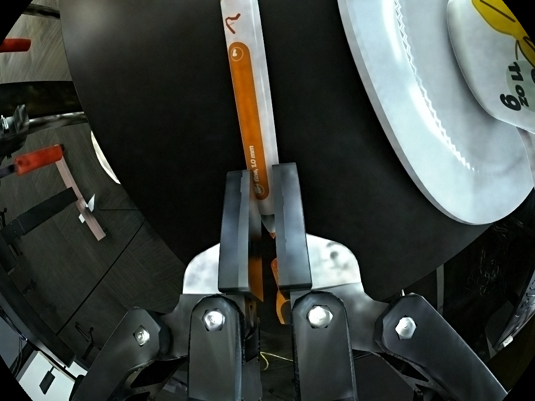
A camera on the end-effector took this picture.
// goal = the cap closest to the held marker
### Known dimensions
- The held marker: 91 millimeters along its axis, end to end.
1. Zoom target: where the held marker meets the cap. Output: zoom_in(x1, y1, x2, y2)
zoom_in(200, 140, 360, 300)
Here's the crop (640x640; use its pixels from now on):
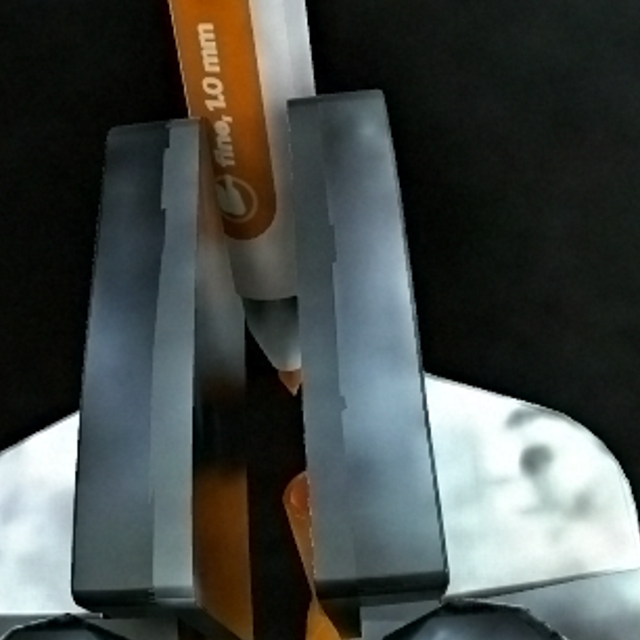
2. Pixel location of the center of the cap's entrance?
(326, 489)
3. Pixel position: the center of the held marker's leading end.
(294, 396)
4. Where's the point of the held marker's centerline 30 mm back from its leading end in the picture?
(255, 127)
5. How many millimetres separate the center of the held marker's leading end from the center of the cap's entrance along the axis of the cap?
16.0 mm
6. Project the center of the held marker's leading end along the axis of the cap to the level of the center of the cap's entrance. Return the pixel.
(327, 512)
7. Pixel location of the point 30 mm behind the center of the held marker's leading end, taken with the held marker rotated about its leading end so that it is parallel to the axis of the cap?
(216, 115)
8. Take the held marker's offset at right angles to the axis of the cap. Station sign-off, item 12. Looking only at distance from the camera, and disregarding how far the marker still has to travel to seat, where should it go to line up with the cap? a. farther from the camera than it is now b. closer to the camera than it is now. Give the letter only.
a
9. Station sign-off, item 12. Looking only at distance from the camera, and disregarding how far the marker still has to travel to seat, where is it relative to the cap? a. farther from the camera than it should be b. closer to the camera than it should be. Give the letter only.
b
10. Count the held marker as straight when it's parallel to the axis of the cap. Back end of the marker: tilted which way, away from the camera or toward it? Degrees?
Toward the camera, 11°
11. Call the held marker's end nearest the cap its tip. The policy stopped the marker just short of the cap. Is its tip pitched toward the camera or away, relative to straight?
Its tip is pitched away from the camera.
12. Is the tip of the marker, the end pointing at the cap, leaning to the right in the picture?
No
